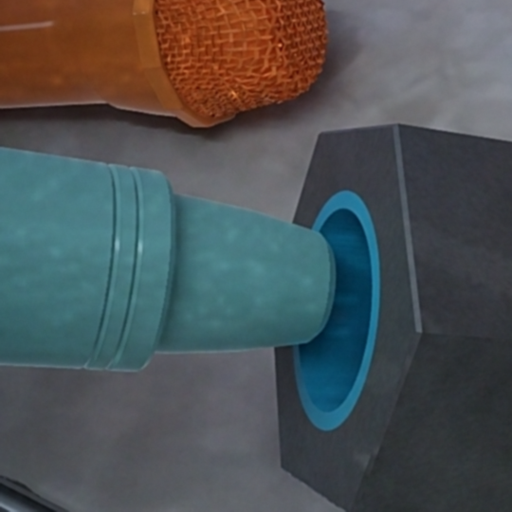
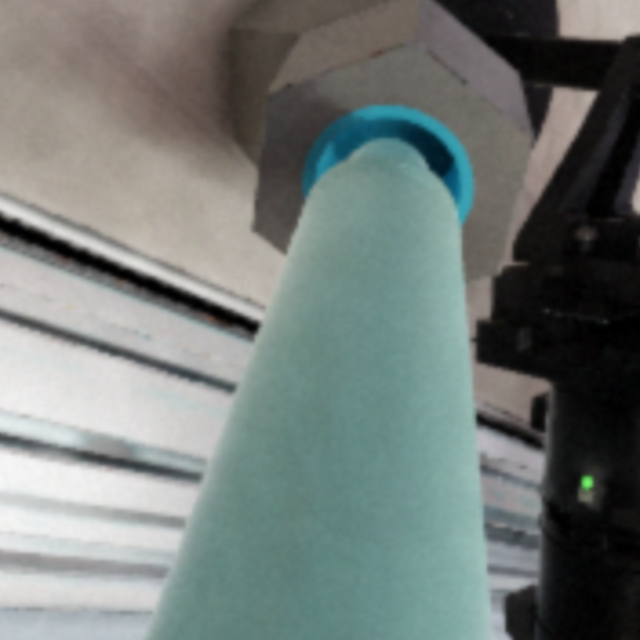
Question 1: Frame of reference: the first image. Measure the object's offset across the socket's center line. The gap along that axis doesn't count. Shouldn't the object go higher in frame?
No
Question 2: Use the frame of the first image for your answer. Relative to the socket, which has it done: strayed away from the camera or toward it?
away
